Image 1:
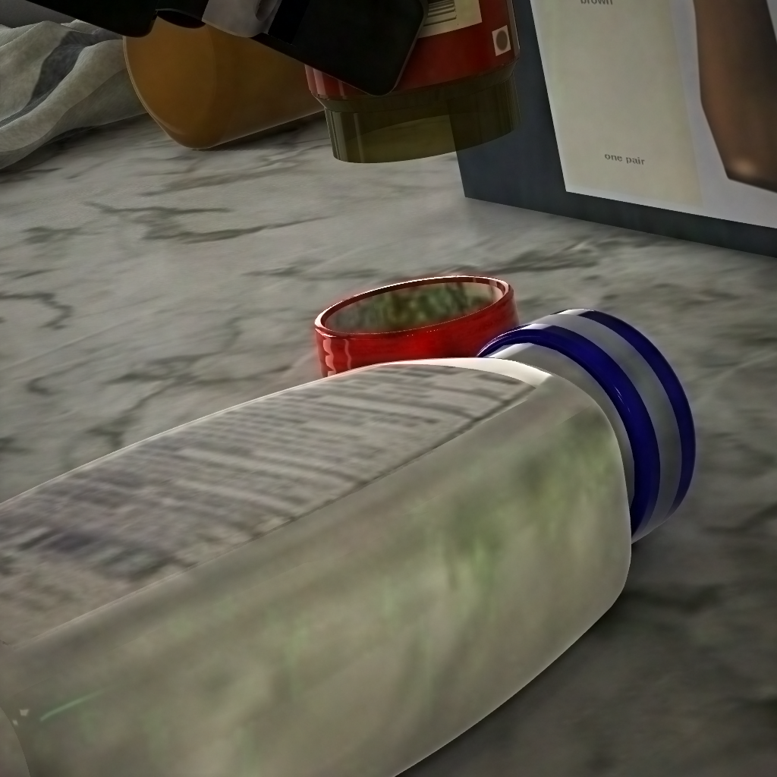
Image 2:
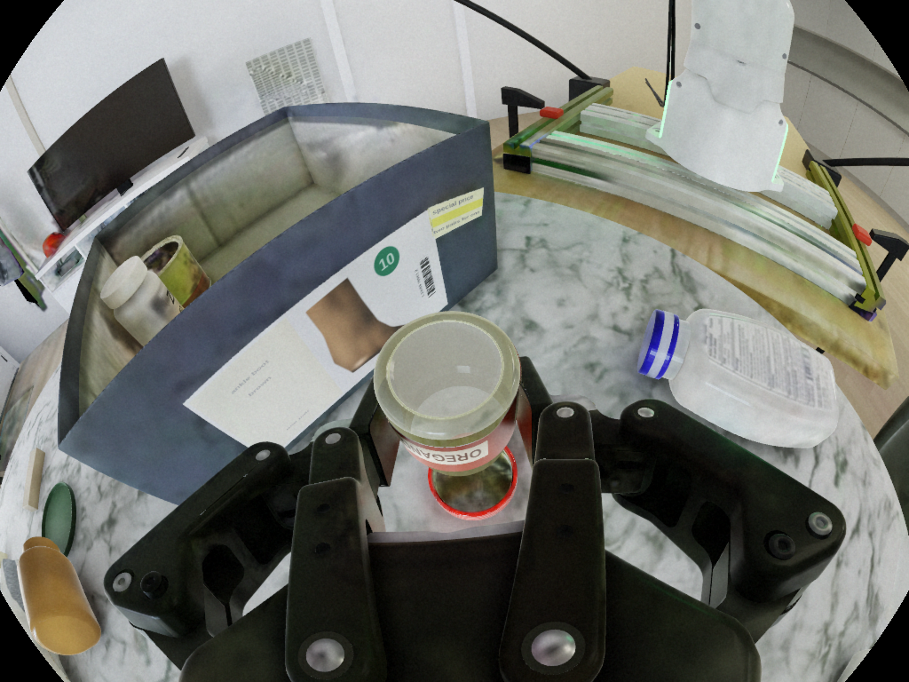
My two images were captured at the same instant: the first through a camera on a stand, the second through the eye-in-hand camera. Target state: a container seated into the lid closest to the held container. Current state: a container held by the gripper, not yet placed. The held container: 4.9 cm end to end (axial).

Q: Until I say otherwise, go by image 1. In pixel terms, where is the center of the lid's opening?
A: (412, 304)
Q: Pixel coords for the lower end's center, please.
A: (426, 137)
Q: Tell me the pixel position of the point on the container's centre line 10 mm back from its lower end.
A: (418, 90)
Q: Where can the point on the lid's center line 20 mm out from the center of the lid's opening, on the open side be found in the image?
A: (396, 214)
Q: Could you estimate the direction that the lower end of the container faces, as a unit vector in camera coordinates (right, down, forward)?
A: [0.18, 0.94, 0.30]
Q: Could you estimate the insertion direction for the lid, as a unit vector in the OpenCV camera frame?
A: [0.17, 0.94, 0.28]
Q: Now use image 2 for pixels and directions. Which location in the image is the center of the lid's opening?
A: (472, 472)
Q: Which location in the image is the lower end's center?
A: (459, 428)
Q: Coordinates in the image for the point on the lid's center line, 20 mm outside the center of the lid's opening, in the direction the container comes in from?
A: (468, 460)
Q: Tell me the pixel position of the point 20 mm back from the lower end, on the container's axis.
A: (454, 407)
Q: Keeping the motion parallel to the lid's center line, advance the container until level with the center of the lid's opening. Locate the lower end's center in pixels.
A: (467, 455)
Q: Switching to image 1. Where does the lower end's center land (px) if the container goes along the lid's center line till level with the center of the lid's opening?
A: (454, 298)
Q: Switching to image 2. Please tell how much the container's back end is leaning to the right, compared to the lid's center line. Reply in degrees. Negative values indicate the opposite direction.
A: +1
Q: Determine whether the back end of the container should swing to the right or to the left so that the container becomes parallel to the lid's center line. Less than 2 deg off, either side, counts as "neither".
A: neither
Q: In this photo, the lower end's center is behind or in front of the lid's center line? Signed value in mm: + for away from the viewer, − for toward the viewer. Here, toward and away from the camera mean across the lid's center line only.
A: +9.1
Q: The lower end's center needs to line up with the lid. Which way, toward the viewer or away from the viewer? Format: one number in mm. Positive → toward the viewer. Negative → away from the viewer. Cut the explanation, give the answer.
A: +9.1
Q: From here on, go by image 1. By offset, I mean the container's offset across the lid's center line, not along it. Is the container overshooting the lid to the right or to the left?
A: right
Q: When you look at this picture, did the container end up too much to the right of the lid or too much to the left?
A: right
